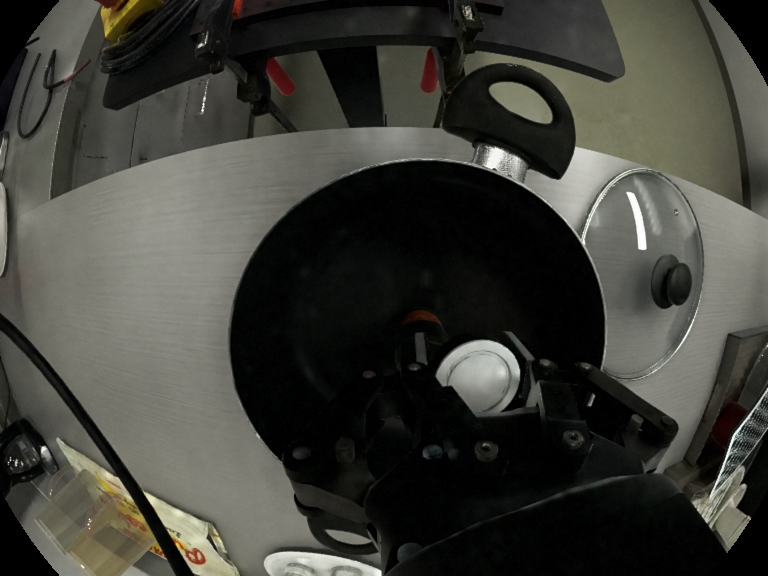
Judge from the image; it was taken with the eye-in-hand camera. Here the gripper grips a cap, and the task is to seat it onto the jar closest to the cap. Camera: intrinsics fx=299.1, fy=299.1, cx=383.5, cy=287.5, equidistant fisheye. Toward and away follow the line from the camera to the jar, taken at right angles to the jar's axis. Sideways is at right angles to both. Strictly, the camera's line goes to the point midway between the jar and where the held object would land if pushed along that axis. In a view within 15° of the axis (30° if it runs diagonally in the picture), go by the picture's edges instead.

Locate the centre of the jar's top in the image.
x=428, y=368
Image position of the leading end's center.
x=470, y=371
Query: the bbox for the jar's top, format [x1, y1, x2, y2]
[398, 341, 457, 394]
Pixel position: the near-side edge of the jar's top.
x=417, y=343
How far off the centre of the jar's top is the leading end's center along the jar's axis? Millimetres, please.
35.8 mm
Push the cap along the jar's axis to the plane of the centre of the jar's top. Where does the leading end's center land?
x=456, y=346
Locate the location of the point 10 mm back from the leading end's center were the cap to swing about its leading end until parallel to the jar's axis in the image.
x=475, y=380
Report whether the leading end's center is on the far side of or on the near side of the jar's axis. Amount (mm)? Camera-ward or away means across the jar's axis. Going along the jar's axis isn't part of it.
Near side, 7.1 mm
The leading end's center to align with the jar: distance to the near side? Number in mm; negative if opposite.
-7.1
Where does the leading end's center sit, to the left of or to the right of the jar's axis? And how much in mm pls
Right, 20.5 mm
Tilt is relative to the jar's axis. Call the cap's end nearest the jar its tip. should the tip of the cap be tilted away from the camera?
no
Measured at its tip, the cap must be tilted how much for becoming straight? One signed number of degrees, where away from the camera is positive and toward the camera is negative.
-3°
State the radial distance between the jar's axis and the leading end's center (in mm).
21.7 mm
